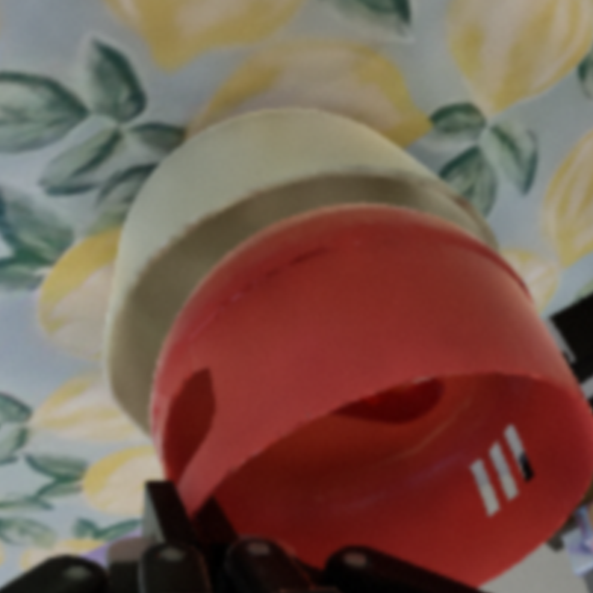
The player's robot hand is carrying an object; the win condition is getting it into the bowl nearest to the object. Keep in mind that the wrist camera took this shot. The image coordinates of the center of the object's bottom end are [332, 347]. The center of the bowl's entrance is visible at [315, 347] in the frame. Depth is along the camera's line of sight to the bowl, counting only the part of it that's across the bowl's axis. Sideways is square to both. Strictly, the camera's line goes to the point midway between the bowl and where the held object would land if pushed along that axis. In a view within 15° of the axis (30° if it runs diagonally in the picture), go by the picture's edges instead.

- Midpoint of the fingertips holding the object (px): [172, 517]
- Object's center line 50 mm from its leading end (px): [379, 475]
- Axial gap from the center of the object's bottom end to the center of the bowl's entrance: 12 mm
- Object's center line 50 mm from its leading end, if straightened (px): [380, 483]
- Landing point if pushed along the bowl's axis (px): [321, 319]
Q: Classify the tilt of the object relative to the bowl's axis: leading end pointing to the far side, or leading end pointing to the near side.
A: Far side
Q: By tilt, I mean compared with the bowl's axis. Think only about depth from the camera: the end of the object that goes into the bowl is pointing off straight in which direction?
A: Away from the camera
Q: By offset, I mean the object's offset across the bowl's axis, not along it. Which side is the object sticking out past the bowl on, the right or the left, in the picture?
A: right
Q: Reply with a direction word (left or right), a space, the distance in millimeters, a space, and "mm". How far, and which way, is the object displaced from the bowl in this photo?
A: right 5 mm
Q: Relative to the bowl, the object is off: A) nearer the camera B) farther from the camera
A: A
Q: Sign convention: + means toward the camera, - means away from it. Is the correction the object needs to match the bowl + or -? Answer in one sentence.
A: The correction is -.
